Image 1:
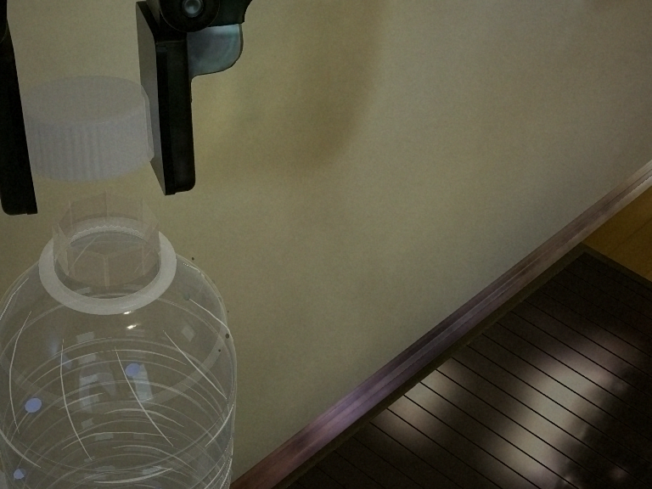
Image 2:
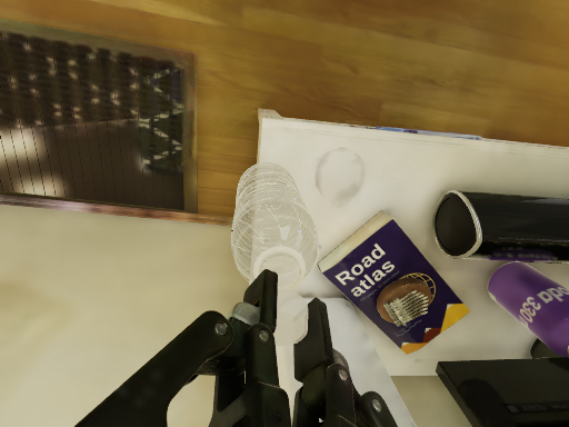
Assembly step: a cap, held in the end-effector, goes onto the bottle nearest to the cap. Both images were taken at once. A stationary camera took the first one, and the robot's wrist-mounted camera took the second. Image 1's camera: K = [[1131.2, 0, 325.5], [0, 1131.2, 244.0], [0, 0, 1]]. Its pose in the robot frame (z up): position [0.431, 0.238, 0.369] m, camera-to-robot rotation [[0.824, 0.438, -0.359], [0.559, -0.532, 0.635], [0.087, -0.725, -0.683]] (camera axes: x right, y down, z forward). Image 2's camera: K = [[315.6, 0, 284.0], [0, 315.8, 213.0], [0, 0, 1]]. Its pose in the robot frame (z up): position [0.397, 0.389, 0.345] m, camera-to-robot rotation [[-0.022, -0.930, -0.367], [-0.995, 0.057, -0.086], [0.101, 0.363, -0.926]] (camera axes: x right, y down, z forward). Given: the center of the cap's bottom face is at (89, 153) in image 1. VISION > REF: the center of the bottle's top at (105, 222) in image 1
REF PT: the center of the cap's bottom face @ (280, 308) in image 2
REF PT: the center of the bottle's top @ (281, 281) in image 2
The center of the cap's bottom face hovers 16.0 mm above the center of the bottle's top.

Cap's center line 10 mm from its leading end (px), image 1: (85, 111)
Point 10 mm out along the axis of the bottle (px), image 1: (103, 189)
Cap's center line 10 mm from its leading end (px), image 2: (279, 323)
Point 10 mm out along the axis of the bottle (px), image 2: (283, 292)
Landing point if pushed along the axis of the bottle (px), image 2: (278, 290)
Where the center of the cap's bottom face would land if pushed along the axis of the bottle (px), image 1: (93, 207)

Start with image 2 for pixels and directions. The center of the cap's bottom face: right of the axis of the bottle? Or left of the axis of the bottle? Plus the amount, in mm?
2.7 mm left

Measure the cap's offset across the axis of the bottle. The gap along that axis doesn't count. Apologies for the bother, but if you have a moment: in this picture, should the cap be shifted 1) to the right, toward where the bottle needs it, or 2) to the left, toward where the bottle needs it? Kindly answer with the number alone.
1

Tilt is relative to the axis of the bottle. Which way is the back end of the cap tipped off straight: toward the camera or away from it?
The back end is tipped away from the camera.

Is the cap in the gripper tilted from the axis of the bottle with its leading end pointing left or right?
Right

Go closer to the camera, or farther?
Closer.

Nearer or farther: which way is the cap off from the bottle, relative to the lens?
Farther

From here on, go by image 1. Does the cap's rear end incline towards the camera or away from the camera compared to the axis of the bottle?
Away

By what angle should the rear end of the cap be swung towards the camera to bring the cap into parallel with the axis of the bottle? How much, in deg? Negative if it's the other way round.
15
